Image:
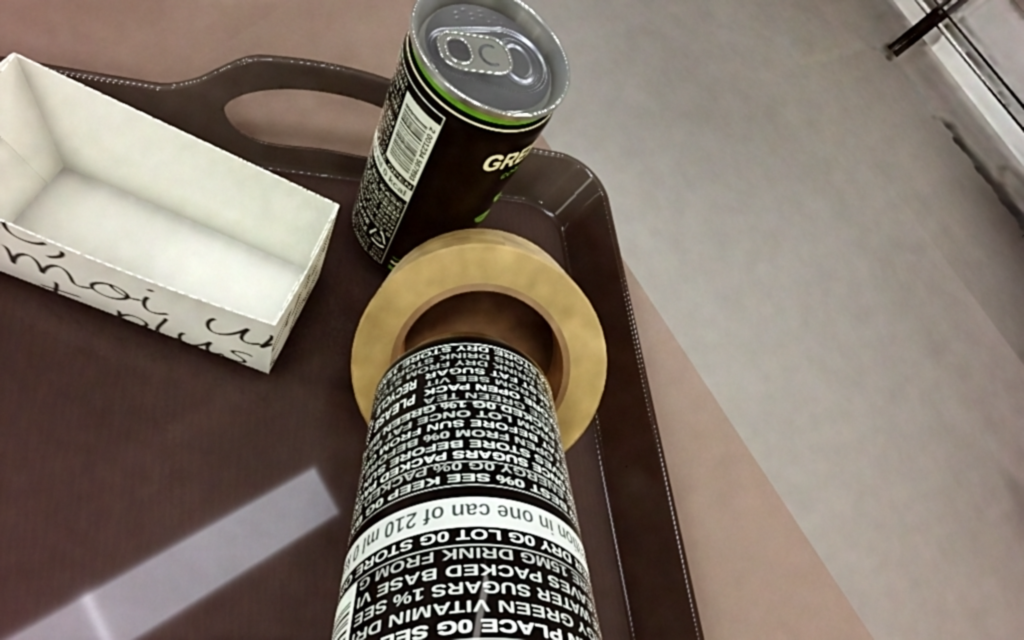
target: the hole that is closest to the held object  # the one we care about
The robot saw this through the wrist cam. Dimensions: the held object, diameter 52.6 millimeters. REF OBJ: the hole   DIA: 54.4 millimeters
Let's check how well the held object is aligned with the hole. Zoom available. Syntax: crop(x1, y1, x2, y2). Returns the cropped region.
crop(120, 50, 710, 640)
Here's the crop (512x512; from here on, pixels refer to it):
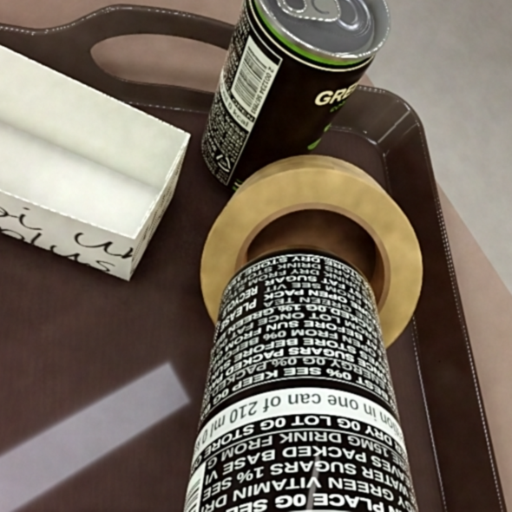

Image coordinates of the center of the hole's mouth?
(313, 279)

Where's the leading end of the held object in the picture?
(298, 291)

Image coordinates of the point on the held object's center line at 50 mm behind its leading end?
(300, 412)

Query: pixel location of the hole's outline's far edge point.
(315, 344)

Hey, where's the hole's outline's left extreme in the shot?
(240, 281)

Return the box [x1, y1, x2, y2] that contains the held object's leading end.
[236, 242, 358, 334]

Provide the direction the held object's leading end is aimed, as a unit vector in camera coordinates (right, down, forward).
[-0.08, -0.57, 0.82]

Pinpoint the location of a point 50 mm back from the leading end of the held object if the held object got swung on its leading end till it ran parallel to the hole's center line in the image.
(297, 364)

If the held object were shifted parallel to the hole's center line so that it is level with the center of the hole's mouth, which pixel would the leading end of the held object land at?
(298, 281)

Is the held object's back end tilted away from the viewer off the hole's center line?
Yes

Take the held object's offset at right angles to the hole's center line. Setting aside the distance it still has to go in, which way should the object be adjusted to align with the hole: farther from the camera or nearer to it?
Nearer

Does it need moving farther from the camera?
No.

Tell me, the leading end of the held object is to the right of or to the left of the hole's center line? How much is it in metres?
Left, 0.0057 m

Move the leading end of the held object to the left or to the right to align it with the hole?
Right
